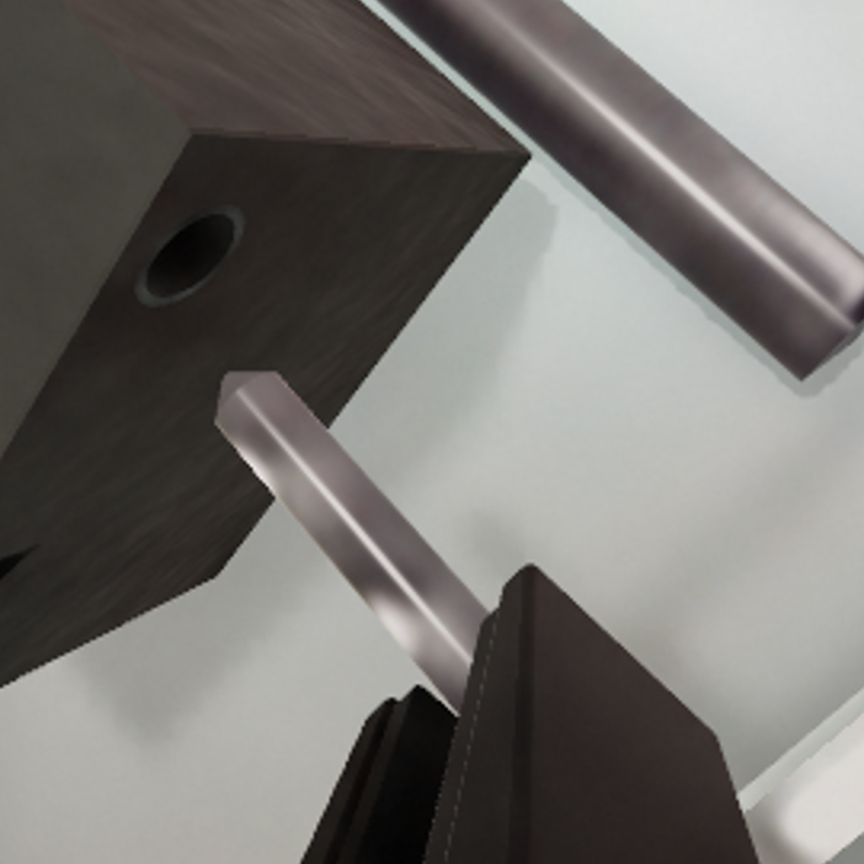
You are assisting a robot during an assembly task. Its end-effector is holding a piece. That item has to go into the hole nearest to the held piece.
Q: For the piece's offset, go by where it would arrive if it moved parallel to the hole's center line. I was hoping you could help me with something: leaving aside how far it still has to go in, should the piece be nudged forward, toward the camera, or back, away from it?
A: forward
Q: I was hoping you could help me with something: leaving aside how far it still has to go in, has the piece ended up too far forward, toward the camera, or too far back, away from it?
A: back
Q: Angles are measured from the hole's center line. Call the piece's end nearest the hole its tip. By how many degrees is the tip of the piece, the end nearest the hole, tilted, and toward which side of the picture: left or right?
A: 2° to the right
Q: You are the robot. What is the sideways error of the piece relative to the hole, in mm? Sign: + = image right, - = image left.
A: -5.8 mm
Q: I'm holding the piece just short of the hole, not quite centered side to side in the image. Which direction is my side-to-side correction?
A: Rightward.
